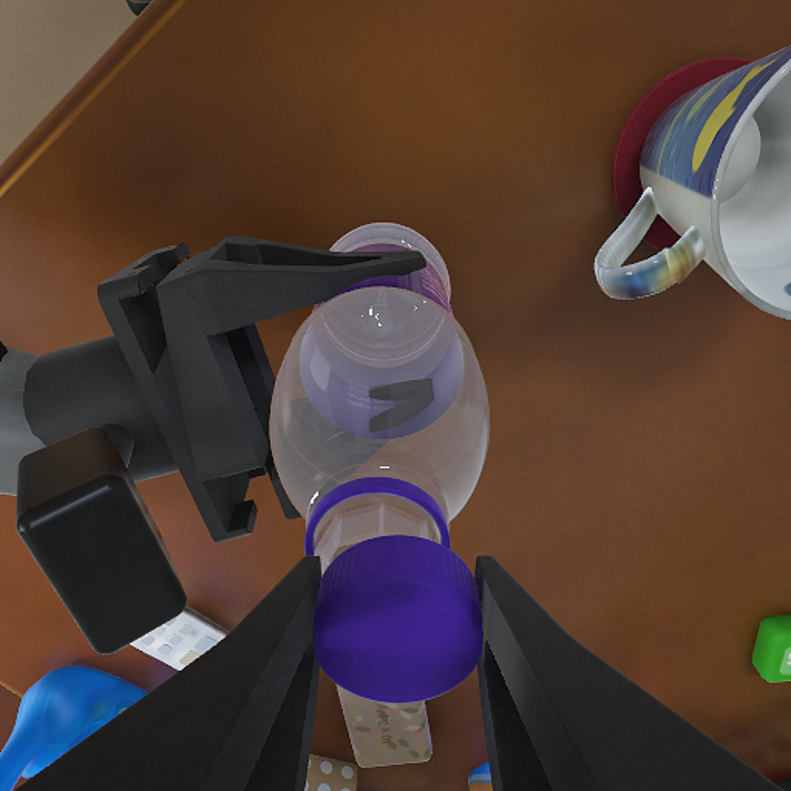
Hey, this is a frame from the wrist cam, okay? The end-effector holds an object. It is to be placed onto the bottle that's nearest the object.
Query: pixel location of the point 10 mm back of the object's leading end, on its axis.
(398, 640)
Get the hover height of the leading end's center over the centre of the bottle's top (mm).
0.9 mm
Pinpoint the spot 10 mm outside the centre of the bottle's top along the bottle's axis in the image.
(375, 625)
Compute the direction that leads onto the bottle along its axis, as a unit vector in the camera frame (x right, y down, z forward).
[-0.01, -0.44, 0.90]
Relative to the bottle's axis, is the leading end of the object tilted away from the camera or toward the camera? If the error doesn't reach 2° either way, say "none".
none
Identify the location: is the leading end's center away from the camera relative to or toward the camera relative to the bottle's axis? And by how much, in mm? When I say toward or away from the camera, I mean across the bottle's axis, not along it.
Away, 2.8 mm
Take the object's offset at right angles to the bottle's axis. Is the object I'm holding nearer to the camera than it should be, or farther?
It's farther than it should be.
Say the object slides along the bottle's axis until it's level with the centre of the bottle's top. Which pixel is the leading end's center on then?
(397, 594)
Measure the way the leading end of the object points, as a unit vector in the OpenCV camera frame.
[0.00, -0.42, 0.91]
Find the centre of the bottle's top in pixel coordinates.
(376, 583)
